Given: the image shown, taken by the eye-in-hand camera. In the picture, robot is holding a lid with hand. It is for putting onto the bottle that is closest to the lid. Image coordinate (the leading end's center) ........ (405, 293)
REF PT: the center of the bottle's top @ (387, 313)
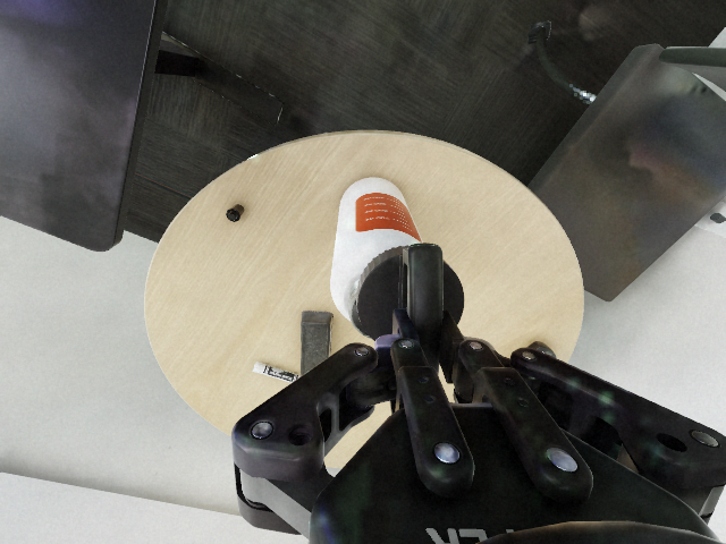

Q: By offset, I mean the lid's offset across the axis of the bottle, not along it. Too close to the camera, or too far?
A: Too close.

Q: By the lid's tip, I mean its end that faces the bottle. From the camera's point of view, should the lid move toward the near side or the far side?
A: Toward the far side.

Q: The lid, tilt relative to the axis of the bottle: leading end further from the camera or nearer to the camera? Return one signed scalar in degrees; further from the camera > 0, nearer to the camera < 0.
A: 13

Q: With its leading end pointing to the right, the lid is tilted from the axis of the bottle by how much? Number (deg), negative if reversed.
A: -3

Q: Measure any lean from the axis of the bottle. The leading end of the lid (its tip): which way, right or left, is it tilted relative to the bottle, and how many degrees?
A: Left, 3°

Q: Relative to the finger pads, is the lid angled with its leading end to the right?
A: No
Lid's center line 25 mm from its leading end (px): (411, 308)
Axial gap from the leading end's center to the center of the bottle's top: 9 mm
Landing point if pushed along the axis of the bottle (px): (404, 286)
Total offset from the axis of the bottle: 27 mm
